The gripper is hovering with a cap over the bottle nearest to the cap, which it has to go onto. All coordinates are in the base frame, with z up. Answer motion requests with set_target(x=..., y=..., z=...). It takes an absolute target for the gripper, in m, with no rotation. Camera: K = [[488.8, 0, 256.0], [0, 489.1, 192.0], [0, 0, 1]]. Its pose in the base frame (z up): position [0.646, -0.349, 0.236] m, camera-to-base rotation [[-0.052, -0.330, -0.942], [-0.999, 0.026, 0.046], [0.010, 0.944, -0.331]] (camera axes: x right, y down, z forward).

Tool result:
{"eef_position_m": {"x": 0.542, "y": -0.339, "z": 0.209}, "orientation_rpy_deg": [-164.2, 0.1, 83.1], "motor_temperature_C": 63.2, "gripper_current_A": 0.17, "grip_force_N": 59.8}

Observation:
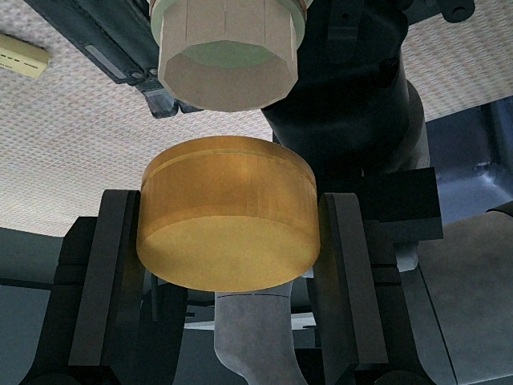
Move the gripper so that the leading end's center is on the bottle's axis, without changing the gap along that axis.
set_target(x=0.545, y=-0.339, z=0.209)
